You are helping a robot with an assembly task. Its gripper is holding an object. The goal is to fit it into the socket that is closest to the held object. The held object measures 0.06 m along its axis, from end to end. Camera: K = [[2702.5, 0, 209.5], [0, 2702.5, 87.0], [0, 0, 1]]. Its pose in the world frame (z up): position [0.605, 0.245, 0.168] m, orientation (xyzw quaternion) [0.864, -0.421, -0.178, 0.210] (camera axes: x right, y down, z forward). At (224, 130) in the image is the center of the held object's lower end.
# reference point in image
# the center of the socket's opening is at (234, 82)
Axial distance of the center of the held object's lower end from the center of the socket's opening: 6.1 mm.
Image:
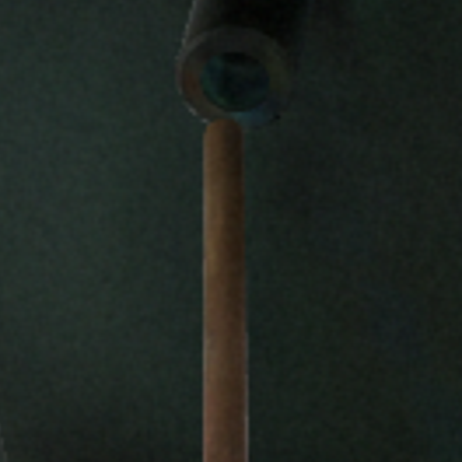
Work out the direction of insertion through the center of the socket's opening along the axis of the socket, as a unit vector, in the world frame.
[0.00, 0.00, -1.00]

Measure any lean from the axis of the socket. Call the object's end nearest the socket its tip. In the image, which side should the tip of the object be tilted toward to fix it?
Right

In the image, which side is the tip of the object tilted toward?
Left

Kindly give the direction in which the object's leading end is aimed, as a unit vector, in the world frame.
[0.14, 0.26, -0.96]

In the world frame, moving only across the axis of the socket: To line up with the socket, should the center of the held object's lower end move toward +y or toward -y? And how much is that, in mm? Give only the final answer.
0.0 mm
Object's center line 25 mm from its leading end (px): (225, 454)

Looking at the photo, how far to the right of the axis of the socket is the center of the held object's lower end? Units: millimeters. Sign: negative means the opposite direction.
+0.1
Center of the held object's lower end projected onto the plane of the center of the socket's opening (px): (236, 80)

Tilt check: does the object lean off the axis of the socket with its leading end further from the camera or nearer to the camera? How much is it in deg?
Nearer, 14°

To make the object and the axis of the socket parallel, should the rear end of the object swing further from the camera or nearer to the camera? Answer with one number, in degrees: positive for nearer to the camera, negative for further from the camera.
+14

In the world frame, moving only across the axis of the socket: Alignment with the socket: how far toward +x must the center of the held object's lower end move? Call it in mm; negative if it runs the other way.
-0.1
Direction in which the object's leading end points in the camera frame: [0.00, -0.73, 0.69]
